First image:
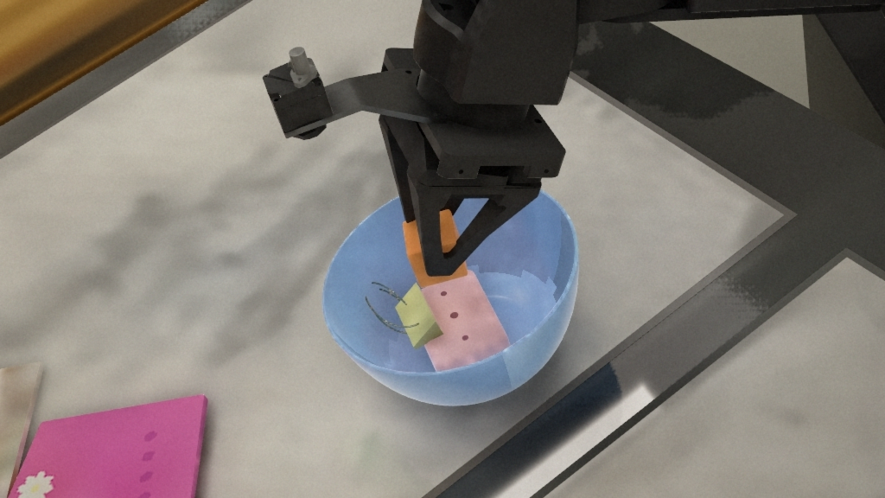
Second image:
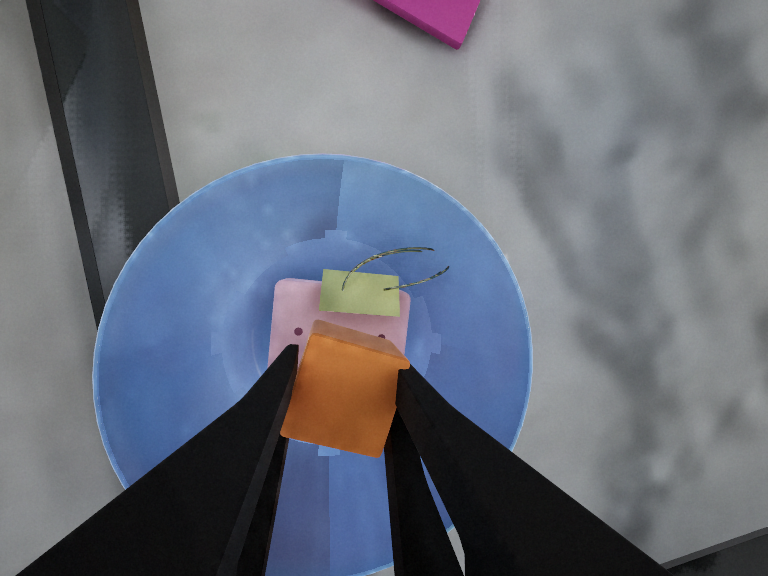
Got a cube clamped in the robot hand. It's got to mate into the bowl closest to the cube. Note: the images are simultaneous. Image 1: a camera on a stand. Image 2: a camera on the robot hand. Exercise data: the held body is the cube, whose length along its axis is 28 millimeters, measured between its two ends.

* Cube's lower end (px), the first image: (441, 265)
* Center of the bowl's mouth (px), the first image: (446, 267)
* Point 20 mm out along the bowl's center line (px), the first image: (437, 243)
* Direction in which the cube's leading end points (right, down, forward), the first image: [0.25, 0.67, 0.69]
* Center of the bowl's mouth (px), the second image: (337, 372)
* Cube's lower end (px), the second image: (341, 368)
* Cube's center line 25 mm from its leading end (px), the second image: (346, 395)
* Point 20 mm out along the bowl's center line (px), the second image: (340, 392)
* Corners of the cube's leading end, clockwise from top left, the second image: (314, 317), (392, 340), (368, 417), (288, 397)
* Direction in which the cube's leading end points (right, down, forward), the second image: [-0.17, -0.05, 0.98]
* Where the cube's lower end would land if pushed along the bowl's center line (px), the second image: (341, 366)
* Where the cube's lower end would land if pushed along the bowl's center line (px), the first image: (442, 267)
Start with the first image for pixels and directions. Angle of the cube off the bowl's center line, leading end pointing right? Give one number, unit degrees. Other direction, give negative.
-1
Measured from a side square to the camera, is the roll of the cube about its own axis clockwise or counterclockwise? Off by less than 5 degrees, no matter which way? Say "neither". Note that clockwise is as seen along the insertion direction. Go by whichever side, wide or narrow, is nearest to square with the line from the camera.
Clockwise
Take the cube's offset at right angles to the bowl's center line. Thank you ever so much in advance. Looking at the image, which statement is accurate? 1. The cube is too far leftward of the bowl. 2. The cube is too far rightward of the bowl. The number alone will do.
1
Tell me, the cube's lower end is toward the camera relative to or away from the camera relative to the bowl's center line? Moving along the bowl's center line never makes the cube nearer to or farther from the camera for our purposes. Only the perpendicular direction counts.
Away
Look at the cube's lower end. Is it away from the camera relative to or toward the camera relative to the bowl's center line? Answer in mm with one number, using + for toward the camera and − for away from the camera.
-1.2
